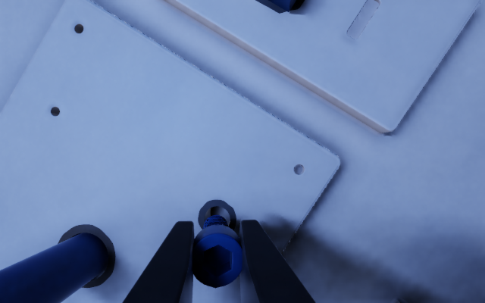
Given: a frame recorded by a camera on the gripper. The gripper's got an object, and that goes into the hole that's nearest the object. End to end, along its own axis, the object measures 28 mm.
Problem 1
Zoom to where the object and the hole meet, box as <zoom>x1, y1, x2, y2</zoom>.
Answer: <zoom>160, 180, 260, 280</zoom>
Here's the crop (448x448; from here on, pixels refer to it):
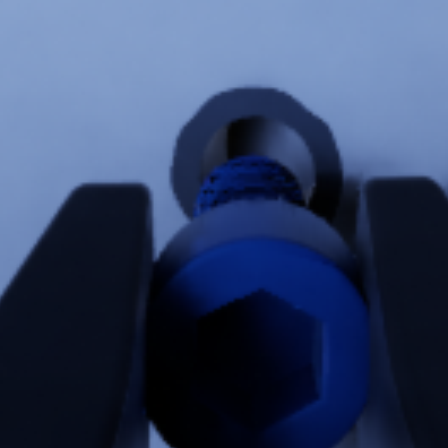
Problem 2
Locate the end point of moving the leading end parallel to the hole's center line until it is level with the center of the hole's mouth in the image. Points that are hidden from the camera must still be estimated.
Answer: (253, 202)
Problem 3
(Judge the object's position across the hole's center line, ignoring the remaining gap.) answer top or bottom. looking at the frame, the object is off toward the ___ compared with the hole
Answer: bottom
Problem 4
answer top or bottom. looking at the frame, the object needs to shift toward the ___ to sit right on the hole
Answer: top
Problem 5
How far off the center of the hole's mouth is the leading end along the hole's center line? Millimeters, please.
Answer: 1 mm
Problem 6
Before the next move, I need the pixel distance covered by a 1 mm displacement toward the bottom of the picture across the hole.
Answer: 13.3
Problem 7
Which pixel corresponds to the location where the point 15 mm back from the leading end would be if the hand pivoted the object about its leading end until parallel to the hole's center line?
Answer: (204, 276)
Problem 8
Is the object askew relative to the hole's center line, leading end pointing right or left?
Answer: left
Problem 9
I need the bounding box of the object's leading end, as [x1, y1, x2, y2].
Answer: [195, 153, 304, 262]
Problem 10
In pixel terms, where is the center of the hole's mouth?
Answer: (256, 174)
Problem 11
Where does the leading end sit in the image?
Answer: (250, 207)
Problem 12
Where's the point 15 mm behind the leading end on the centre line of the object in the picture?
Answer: (253, 275)
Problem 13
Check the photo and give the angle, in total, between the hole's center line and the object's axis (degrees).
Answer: 11.4°
